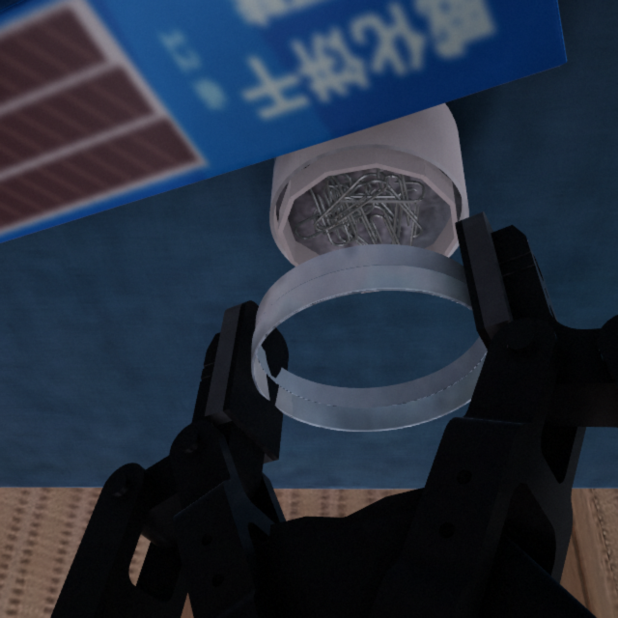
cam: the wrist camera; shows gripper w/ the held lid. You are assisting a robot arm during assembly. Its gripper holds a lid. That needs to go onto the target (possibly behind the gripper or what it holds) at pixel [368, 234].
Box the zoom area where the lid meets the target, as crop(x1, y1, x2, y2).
crop(180, 120, 520, 460)
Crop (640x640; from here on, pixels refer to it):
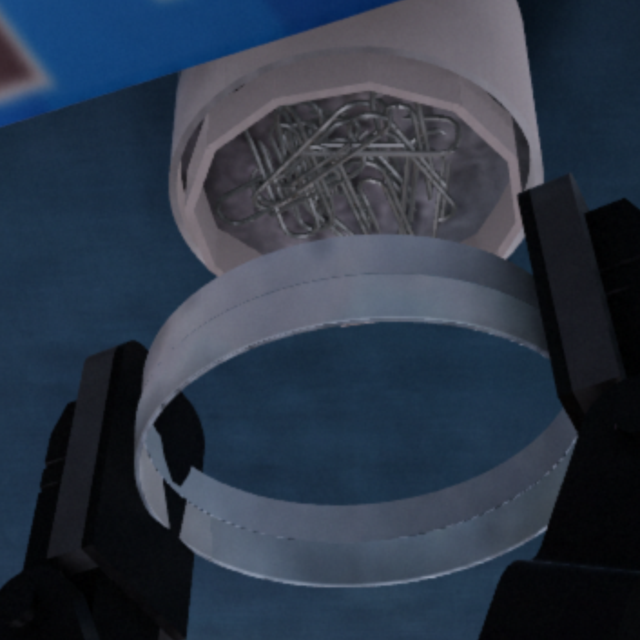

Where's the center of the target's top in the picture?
(354, 216)

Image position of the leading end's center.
(359, 386)

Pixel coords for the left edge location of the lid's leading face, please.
(144, 402)

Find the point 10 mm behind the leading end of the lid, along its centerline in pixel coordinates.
(366, 448)

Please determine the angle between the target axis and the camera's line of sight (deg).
45°

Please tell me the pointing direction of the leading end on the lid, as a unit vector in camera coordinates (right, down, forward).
[-0.03, -0.77, 0.63]

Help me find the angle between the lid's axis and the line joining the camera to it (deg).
52°

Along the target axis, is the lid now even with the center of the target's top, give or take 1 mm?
no

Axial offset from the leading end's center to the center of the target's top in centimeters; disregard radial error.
3.4 cm

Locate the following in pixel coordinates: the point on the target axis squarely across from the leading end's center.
(359, 399)

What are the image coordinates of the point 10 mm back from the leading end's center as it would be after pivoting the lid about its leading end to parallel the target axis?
(361, 449)

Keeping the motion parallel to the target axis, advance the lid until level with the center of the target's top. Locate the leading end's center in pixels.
(354, 202)

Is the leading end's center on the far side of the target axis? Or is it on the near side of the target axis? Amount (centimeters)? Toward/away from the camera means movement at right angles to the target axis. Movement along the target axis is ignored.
near side, 0.3 cm

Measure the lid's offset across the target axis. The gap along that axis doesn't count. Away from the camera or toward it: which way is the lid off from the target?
toward

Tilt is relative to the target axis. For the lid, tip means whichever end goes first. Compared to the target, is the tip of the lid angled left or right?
Left.

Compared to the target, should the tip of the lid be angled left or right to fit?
Right.

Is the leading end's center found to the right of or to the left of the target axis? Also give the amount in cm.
0.0 cm

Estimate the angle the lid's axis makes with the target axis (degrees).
4°
